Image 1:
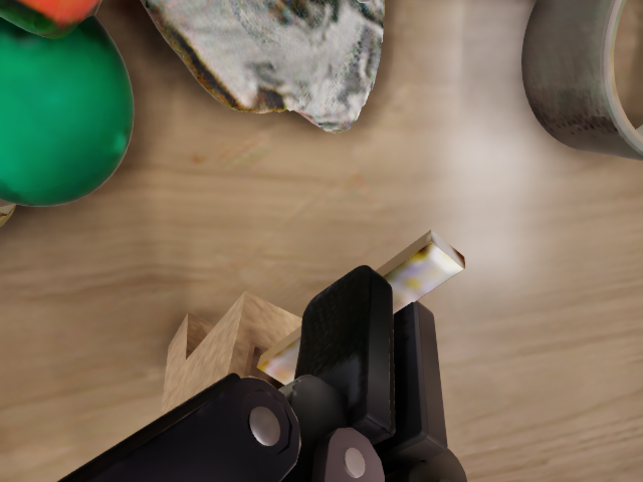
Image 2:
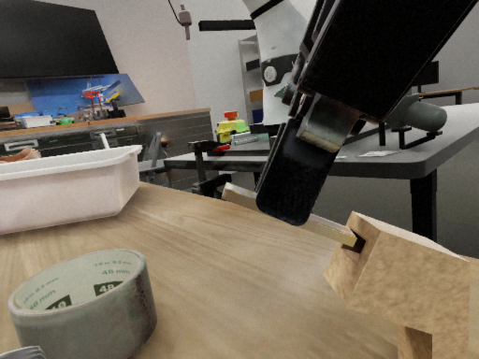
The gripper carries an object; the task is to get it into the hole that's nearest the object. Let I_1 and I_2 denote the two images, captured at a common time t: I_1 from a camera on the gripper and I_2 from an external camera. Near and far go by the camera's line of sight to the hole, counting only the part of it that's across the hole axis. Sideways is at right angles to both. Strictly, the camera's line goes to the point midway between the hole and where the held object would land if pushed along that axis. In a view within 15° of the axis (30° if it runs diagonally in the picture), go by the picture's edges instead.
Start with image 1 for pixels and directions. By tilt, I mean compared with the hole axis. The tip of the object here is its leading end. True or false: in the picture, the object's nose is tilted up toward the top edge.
True
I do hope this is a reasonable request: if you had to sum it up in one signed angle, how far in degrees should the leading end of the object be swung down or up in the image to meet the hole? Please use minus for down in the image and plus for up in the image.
-6°
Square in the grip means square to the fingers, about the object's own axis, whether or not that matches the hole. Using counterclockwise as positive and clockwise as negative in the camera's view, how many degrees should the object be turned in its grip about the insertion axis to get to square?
+8°
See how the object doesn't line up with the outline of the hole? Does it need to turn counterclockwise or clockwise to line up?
counterclockwise
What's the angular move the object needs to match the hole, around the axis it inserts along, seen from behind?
9 degrees counterclockwise
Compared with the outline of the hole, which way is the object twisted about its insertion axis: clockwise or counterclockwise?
It's twisted clockwise.
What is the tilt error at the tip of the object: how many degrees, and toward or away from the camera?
4° toward the camera
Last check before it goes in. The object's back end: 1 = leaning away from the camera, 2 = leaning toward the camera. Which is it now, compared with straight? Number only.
1
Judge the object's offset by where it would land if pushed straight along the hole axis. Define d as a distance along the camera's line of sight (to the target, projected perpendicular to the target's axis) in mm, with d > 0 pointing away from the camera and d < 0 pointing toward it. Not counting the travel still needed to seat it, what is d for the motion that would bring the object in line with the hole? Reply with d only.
5
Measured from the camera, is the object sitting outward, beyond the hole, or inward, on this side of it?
Inward
